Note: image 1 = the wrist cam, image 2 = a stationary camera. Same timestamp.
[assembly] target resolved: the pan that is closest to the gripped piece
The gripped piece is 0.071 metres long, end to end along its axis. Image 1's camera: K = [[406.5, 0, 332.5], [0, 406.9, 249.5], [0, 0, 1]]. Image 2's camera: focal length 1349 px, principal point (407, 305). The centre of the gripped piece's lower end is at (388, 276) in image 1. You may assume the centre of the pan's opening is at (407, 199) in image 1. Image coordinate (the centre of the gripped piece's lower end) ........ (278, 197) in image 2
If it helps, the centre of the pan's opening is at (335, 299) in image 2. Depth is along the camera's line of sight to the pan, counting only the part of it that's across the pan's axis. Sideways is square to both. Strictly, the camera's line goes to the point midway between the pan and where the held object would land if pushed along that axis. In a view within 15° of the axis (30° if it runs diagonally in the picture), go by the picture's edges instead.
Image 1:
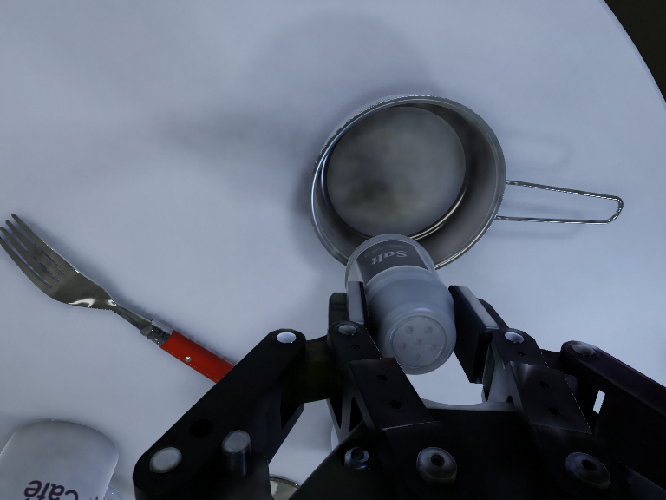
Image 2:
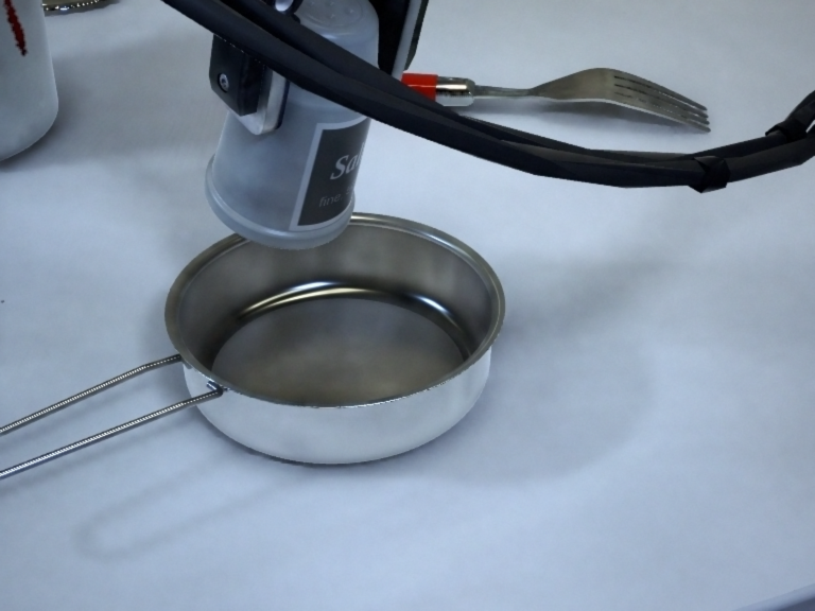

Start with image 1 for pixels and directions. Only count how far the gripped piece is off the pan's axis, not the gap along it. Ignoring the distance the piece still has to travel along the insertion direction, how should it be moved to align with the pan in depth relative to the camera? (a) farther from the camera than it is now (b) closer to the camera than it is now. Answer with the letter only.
b
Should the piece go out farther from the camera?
No
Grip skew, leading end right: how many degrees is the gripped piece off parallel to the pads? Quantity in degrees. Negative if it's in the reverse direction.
0
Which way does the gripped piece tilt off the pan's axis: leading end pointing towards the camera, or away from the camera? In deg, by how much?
away, 18°
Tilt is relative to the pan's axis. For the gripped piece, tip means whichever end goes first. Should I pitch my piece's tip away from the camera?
No.
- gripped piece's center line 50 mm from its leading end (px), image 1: (406, 316)
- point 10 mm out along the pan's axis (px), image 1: (411, 208)
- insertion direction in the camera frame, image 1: [-0.07, -0.54, 0.84]
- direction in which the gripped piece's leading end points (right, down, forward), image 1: [-0.01, -0.25, 0.97]
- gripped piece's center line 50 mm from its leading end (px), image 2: (313, 67)
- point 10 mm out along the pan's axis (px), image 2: (334, 271)
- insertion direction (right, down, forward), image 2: [0.00, 0.82, 0.58]
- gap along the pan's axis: 15.1 mm
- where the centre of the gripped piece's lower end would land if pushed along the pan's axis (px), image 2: (280, 239)
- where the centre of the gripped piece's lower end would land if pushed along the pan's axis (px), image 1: (383, 260)
